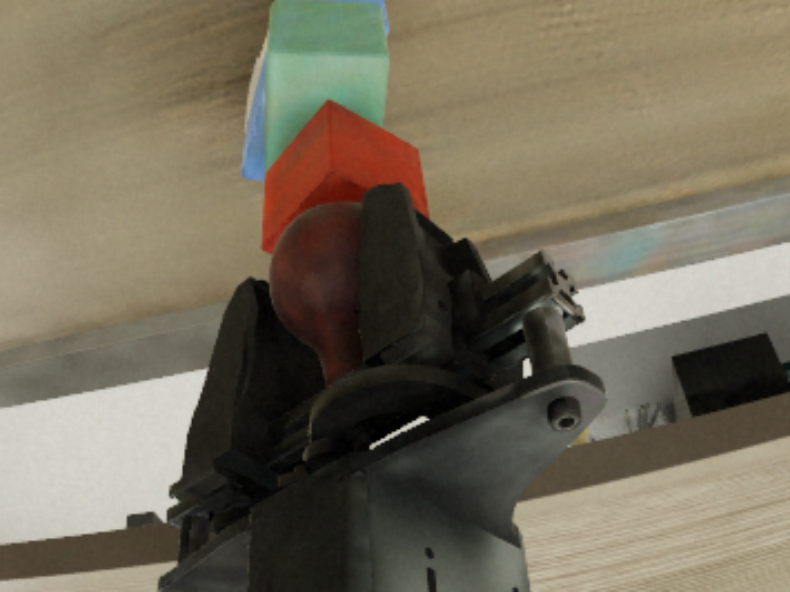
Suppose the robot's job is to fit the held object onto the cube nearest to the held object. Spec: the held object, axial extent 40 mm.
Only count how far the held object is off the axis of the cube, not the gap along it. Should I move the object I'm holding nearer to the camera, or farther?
I should move it farther.
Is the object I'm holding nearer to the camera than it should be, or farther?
It's nearer than it should be.
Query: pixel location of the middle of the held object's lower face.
[342, 249]
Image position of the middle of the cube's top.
[344, 238]
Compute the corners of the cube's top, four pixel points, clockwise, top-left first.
[327, 168], [432, 223], [358, 299], [257, 253]
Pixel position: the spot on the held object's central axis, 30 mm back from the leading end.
[346, 352]
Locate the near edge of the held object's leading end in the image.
[340, 198]
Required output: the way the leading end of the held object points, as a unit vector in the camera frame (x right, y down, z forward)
[-0.05, -0.70, 0.71]
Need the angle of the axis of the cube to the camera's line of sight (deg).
42°
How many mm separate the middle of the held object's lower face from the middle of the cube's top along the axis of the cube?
5.5 mm
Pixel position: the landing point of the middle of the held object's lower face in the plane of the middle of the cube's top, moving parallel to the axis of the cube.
[342, 232]
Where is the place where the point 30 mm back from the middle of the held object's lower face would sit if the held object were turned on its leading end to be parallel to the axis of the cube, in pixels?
[347, 351]
